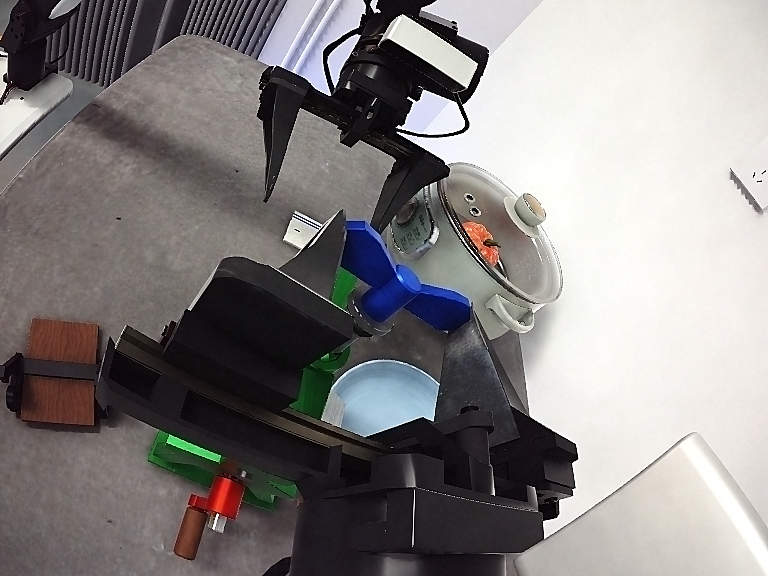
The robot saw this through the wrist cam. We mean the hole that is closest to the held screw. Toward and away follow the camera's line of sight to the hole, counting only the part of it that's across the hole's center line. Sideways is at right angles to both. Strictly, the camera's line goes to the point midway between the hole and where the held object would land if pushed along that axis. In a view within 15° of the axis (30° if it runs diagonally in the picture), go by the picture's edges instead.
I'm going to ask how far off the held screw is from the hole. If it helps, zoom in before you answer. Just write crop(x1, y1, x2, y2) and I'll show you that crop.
crop(270, 270, 400, 400)
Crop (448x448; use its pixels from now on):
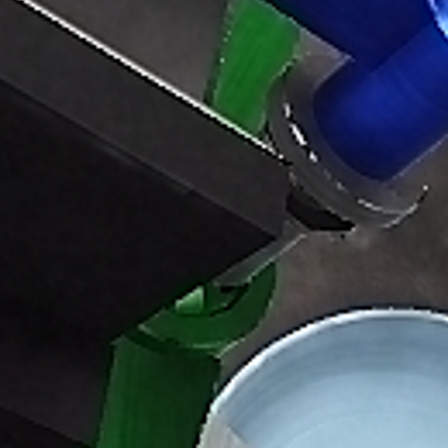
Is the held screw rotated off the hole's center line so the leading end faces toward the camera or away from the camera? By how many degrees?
15° toward
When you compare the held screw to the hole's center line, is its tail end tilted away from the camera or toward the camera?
away
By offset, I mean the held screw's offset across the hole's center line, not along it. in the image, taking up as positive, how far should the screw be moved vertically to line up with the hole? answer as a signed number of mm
+3.1 mm
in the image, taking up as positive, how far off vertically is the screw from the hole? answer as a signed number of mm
-3.1 mm
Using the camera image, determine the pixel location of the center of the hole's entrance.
[185, 246]
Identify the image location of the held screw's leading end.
[211, 253]
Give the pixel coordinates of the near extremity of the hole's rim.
[139, 286]
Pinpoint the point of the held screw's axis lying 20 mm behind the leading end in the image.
[304, 175]
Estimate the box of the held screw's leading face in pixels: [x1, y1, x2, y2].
[175, 215, 245, 291]
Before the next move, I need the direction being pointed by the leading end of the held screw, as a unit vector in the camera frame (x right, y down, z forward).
[-0.67, 0.58, 0.46]
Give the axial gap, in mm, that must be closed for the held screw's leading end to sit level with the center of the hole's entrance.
4.1 mm
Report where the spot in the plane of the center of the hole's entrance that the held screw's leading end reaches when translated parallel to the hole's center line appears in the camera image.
[198, 264]
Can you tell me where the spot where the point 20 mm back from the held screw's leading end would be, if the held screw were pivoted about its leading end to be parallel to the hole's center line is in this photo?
[281, 191]
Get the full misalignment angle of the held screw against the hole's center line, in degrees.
16
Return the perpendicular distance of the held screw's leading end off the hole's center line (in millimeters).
3.2
